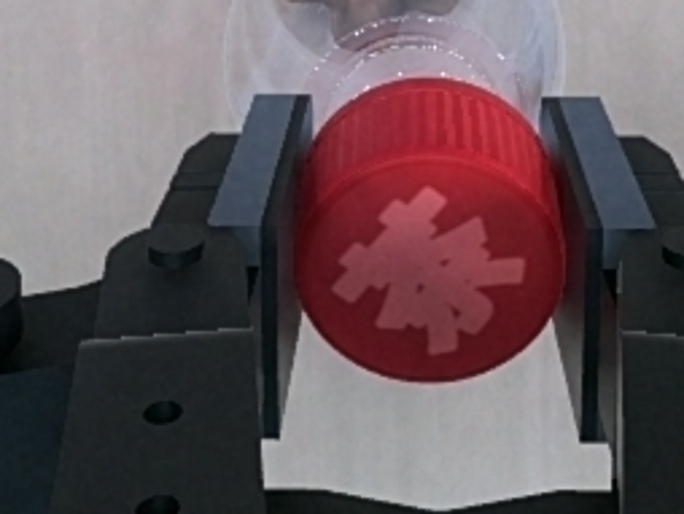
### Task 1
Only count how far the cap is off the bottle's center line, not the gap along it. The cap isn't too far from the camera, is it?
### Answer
No, it isn't.
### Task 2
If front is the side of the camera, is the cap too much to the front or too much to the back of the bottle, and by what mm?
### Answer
Too much to the front, 1 mm.
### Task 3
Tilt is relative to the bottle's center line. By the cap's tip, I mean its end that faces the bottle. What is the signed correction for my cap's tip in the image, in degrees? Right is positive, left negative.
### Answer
-6°
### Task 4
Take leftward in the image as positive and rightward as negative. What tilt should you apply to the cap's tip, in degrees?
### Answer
6°
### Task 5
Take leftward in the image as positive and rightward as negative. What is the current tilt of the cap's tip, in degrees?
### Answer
-6°
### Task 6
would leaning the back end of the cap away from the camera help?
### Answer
no
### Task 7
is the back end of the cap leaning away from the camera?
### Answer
yes
